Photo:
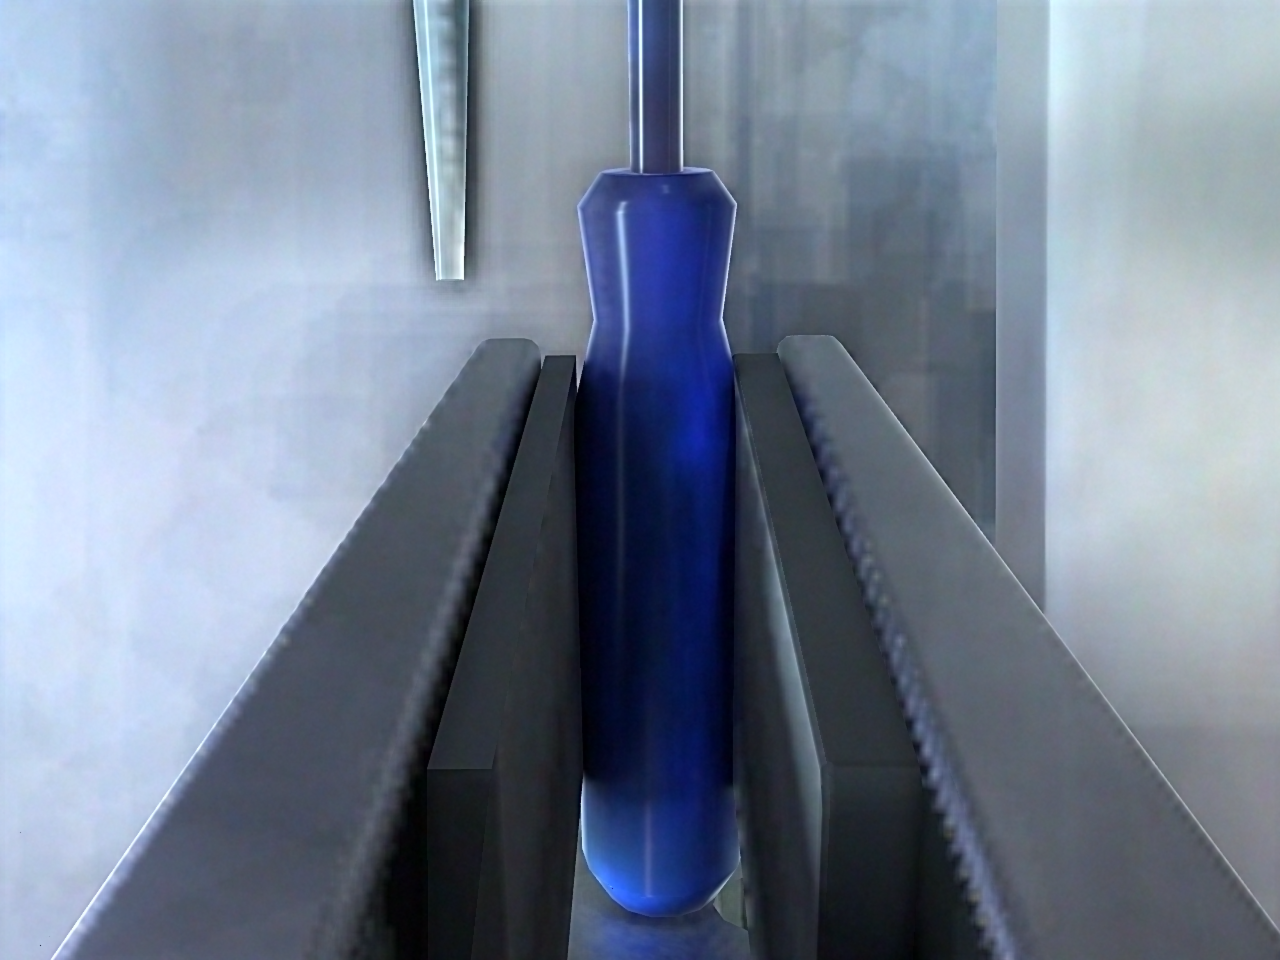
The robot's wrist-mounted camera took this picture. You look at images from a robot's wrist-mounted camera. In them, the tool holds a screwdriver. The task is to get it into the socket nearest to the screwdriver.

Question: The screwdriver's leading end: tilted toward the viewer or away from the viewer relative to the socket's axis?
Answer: away
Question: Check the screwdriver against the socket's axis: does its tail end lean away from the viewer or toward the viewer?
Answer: toward
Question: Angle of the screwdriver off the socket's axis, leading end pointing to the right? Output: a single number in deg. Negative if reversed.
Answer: -1
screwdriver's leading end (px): (663, 883)
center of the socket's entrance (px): (801, 903)
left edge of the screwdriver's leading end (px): (595, 882)
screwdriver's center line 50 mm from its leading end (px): (658, 172)
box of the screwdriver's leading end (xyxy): [595, 846, 730, 924]
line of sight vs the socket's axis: 68°
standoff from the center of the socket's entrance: 1.3 mm
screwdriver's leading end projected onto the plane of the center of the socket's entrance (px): (663, 901)
